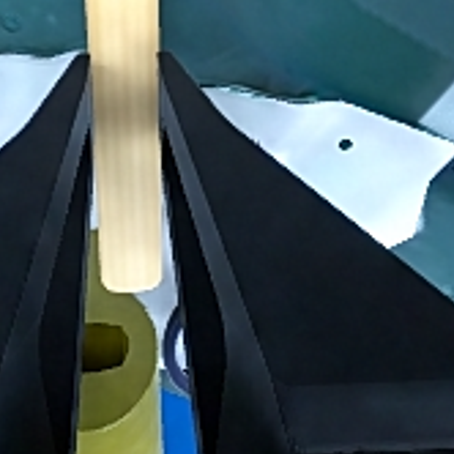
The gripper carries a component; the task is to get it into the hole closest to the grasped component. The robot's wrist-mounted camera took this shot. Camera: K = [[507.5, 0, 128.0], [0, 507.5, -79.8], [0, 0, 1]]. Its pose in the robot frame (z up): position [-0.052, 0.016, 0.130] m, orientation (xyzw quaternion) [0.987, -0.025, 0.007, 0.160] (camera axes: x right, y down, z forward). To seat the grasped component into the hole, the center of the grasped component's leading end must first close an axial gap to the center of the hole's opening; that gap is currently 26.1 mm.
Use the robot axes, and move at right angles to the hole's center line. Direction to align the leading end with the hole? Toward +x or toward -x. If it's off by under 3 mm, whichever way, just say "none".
-x

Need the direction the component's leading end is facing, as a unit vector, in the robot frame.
[-0.02, -1.00, 0.09]

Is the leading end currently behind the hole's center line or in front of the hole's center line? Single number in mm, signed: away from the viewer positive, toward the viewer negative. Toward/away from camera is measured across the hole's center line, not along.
-4

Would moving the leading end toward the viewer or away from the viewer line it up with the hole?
away

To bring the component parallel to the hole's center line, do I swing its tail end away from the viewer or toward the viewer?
toward

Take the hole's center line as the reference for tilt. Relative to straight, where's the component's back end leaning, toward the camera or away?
It's leaning away from the camera.

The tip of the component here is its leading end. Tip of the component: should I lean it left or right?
Right.

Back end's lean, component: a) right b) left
a

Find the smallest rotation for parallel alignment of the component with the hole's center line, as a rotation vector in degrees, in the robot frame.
[5, 0, 1]

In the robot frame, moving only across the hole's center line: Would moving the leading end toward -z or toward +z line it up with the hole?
-z

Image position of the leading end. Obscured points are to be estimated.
(131, 282)

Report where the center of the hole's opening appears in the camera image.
(90, 347)

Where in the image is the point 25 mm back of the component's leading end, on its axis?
(128, 195)

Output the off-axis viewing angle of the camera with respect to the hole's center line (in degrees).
32°

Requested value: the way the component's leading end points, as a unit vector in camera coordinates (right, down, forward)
[0.03, 0.97, 0.23]

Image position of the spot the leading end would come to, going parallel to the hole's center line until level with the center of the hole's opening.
(136, 354)

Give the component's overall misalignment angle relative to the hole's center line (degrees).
5°
